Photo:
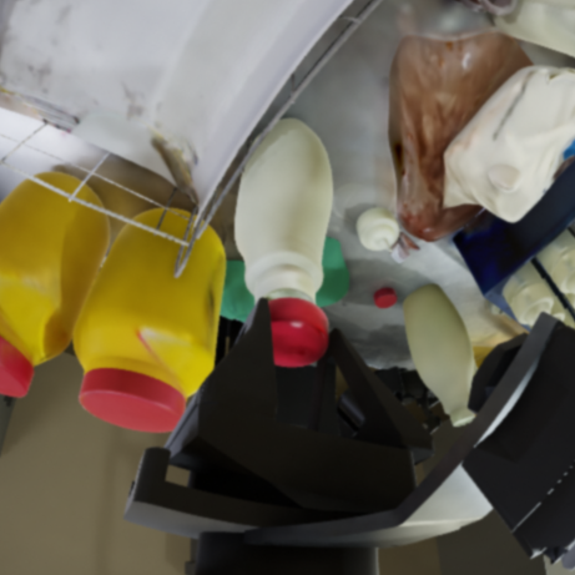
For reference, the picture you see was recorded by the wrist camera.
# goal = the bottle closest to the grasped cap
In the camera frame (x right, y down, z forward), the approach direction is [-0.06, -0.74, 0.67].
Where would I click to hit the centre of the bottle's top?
(285, 309)
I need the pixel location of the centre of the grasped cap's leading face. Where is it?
(290, 324)
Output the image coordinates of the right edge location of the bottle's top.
(315, 307)
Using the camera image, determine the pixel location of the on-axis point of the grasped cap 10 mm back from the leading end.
(289, 339)
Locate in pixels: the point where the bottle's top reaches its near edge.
(284, 288)
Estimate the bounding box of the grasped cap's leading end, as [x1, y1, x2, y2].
[253, 296, 328, 348]
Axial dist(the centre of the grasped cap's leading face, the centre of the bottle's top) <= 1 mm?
no
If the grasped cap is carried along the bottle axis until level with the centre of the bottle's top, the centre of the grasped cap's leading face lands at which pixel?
(289, 304)
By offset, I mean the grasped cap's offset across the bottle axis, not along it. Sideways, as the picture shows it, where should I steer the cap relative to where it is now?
Further left
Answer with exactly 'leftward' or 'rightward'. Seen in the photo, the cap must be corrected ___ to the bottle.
leftward
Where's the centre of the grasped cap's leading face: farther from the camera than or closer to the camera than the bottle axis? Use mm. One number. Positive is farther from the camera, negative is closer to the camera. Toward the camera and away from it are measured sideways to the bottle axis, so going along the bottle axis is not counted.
-4.2
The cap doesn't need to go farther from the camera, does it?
Yes, it does.
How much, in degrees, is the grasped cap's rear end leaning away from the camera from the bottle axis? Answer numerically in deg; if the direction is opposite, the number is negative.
-6
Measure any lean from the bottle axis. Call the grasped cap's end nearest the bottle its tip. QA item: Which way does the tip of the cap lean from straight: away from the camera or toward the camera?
The tip leans 6° away from the camera.
